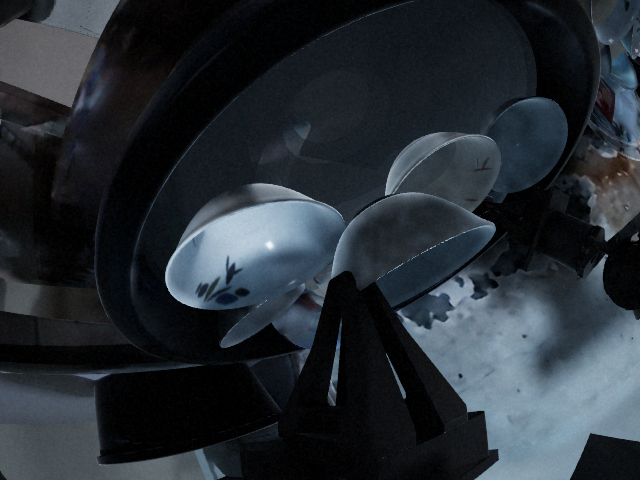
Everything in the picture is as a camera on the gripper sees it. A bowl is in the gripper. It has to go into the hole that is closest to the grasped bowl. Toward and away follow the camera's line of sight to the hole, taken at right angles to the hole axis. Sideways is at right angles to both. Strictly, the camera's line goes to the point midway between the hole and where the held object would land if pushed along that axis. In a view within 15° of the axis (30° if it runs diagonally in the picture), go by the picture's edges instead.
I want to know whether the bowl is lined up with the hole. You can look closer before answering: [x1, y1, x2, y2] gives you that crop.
[140, 0, 490, 350]
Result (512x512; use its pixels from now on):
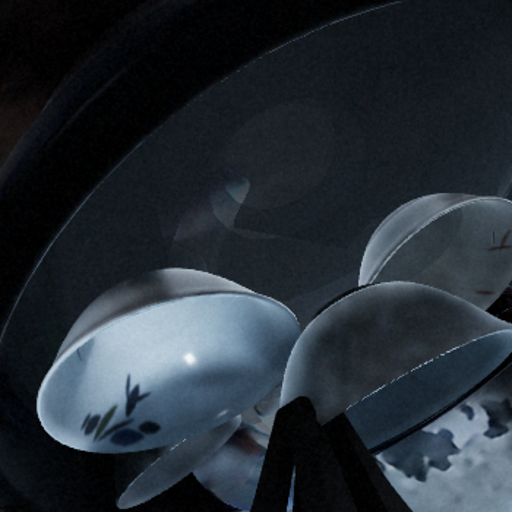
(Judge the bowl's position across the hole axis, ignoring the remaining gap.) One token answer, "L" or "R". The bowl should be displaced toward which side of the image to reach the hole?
R
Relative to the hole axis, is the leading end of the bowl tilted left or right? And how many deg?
right, 2°
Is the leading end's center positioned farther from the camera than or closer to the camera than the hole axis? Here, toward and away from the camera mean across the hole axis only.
farther
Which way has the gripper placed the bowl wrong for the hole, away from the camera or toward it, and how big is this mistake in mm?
Away from the camera, 14.2 mm.
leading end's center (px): (349,315)
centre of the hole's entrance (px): (292,174)
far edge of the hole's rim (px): (322,218)
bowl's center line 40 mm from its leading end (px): (394,395)
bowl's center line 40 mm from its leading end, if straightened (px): (398,392)
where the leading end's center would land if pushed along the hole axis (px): (277,209)
